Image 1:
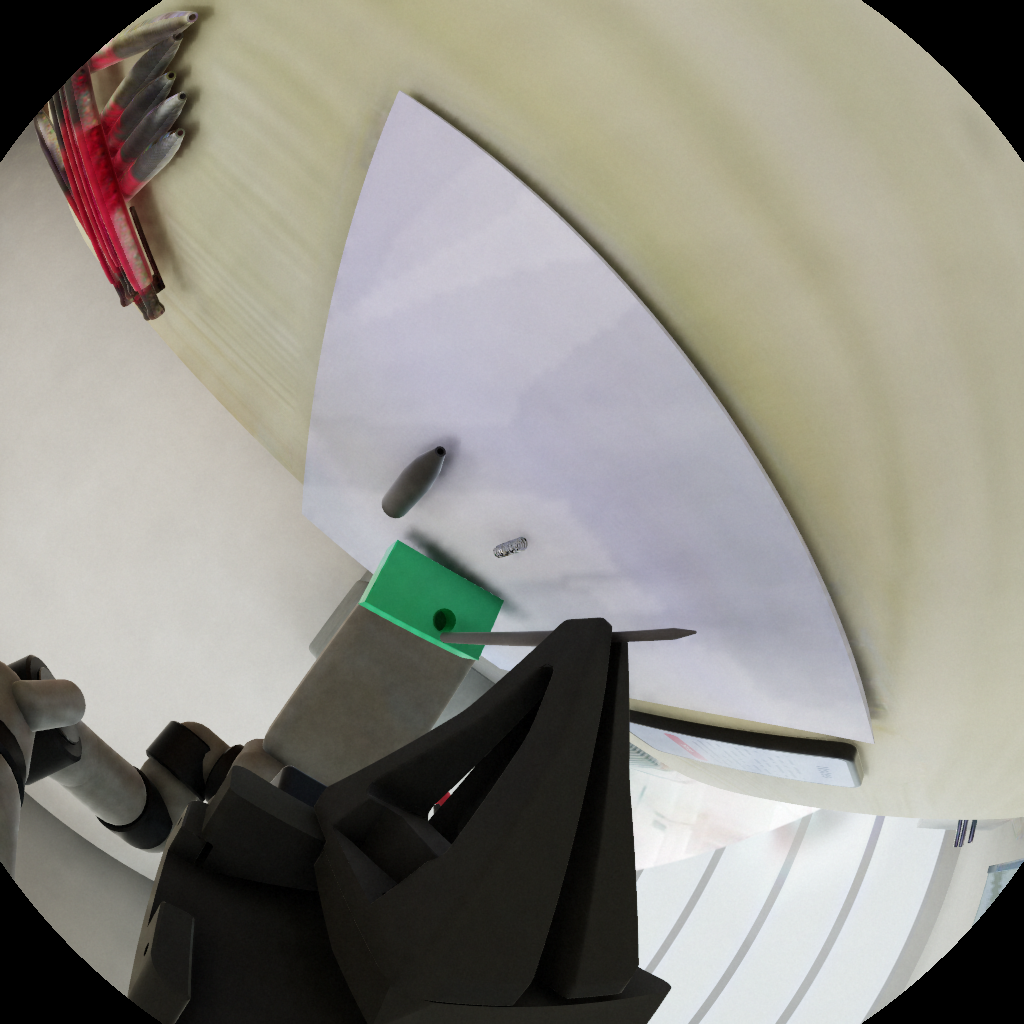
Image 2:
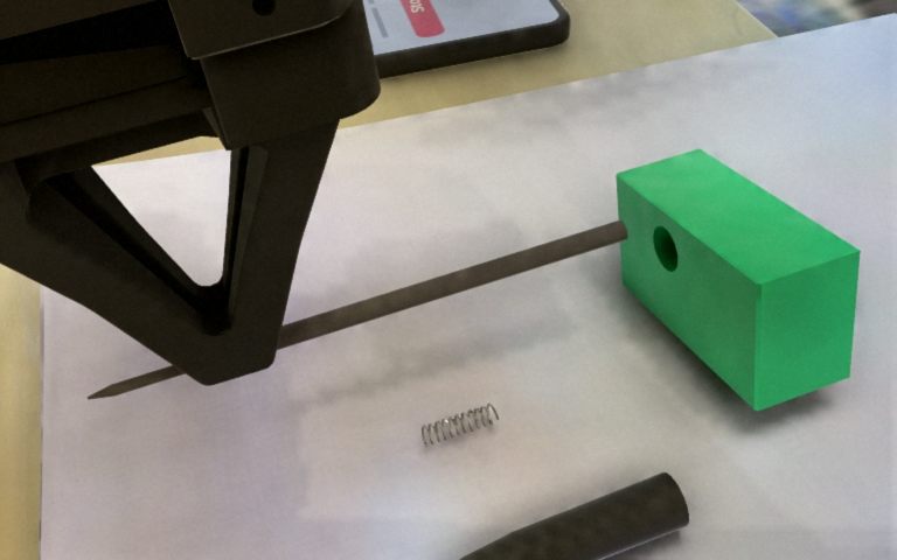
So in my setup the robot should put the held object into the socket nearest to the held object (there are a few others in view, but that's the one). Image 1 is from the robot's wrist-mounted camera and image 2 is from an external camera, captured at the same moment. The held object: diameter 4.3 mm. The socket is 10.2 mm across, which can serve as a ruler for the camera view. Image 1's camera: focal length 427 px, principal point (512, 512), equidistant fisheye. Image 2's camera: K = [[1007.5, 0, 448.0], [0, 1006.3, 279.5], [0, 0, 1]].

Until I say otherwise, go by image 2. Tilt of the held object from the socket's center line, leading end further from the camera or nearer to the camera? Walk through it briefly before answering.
If it were straight, the held object would be seen about 67° from end-on
It's seen about 73° from end-on
Its rear end leans 73 - 67 = 6° further from the camera, so its leading end points nearer to the camera
So: nearer
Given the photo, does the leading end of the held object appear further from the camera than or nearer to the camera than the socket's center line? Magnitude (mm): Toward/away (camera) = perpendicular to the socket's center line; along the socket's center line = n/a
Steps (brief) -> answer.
Image 2: leading end at (623, 229), socket at (665, 248)
Image 1: leading end at (445, 637), socket at (444, 620)
Let g be the gap along the axis, d the offset away from image 2's camera, and s the offset downward in image 2
s ≈ -6.5 mm
In image 2 it looks 6.9 mm out along the axis: 0.91 g + 0.42 d + 0.01 s = 6.9
In image 1 it looks -0.1 mm out along the axis: 0.32 g + 0.94 d - 0.09 s = -0.1
Solving: g = 9.5 mm, d = -4.0 mm
So: nearer, 4.0 mm
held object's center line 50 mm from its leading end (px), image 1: (514, 638)
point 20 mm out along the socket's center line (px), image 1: (461, 619)
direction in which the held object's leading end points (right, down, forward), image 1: [-0.55, 0.24, 0.80]
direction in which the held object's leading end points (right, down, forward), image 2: [0.95, -0.30, 0.12]
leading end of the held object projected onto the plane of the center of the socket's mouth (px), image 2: (663, 217)
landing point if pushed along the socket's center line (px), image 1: (437, 636)
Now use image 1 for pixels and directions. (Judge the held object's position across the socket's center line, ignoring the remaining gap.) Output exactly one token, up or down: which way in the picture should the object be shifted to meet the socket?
up
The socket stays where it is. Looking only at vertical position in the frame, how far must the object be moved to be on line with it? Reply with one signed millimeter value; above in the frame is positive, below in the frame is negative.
+7.0 mm
